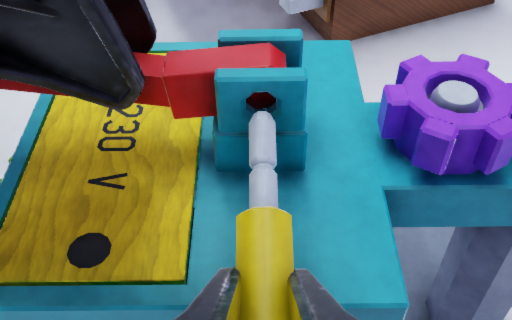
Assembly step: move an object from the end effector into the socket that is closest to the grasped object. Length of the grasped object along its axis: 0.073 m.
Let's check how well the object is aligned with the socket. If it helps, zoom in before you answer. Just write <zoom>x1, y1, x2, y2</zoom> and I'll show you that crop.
<zoom>160, 30, 320, 190</zoom>
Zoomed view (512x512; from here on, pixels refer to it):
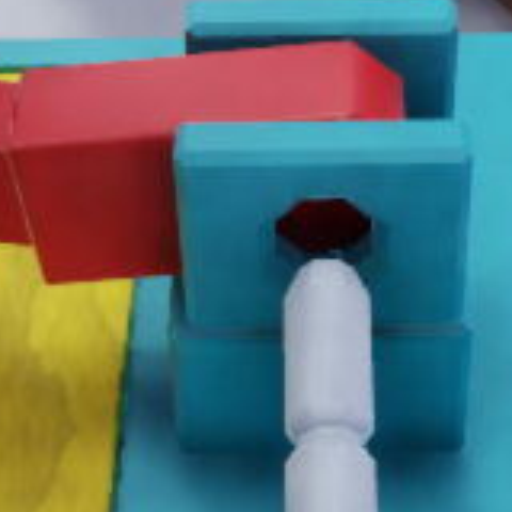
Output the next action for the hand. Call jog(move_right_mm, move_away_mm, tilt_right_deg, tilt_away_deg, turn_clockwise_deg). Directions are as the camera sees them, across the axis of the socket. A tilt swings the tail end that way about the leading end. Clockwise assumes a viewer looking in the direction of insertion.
jog(-0.2, -0.1, -1, -16, 0)
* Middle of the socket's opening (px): (324, 246)
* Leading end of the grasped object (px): (326, 271)
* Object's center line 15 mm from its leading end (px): (329, 408)
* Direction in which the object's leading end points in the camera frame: [-0.01, -0.88, 0.48]
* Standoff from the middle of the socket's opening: 3.6 mm
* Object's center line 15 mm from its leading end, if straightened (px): (325, 381)
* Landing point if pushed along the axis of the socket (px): (326, 247)
